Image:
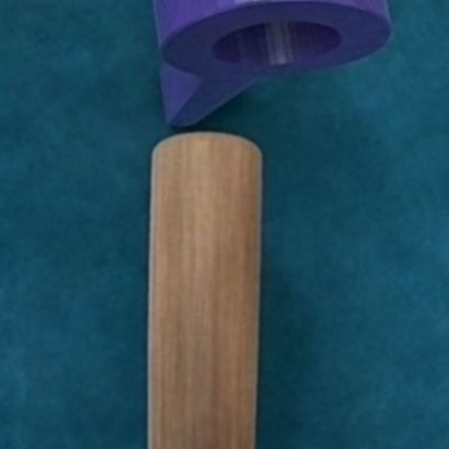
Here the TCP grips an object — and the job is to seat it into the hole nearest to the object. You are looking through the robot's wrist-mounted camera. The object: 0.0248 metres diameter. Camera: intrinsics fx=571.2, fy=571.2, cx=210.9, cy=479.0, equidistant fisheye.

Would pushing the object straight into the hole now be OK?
No. Swing the object's rear end 7.6° right and 7.5° away from the camera, pivoting on its leading end. Move the object 19 mm right. Then slide it straight in.
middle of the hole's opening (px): (276, 45)
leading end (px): (207, 145)
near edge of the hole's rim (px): (277, 21)
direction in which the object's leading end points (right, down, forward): [0.02, -0.96, -0.27]
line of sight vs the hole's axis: 69.7°
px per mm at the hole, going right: 4.3
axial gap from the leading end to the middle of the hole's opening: 24 mm
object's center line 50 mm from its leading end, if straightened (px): (233, 352)
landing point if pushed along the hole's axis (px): (194, 54)
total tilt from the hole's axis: 10.6°
